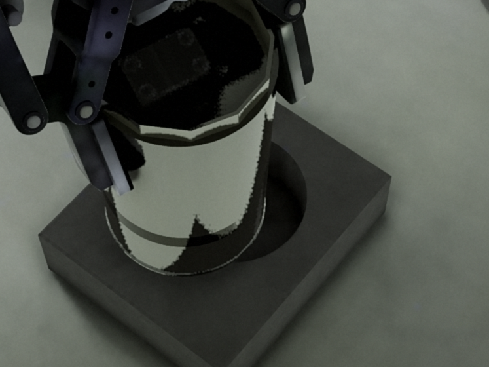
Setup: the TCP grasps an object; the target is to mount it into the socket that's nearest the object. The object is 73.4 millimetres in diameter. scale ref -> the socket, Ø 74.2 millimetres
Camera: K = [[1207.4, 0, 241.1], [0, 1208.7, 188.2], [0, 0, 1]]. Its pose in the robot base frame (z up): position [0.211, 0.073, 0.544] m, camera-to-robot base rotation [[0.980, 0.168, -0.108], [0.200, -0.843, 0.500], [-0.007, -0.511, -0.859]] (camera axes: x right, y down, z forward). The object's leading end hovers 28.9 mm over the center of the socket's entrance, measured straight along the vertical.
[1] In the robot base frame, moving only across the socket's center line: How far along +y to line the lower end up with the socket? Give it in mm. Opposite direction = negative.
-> 24.4
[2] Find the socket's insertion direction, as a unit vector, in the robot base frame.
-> [0.00, 0.00, -1.00]
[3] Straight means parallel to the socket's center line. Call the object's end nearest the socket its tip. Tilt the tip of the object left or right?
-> Right
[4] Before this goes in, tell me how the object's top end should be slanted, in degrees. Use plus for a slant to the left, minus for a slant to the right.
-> +2°
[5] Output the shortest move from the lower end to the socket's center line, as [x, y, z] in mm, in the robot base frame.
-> [15.9, 24.4, 0.0]
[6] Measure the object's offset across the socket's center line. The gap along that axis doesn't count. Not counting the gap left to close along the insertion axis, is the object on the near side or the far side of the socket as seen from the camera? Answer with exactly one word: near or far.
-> near
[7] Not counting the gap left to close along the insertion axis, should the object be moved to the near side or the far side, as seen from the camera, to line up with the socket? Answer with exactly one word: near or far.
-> far
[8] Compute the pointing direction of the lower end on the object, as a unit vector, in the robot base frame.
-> [-0.05, 0.08, -1.00]
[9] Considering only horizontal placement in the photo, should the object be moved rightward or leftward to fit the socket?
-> It should be moved rightward.
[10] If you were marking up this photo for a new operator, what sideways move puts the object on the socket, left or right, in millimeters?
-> Right, 21.8 mm
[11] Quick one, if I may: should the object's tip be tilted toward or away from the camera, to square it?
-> Toward
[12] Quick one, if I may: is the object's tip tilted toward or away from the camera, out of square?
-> Away
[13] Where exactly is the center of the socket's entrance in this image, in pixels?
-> (231,194)
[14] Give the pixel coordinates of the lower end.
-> (185,202)
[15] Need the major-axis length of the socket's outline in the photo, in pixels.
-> 152 px
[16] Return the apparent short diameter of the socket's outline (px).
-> 130 px
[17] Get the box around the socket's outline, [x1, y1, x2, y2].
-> [155, 131, 306, 262]
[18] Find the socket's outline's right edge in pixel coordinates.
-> (306,190)
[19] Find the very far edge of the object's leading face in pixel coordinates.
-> (181,131)
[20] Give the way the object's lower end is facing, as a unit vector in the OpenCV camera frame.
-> [-0.03, 0.44, 0.90]
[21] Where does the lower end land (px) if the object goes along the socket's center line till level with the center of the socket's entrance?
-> (188,232)
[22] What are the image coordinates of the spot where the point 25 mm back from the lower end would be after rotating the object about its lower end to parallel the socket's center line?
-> (182,173)
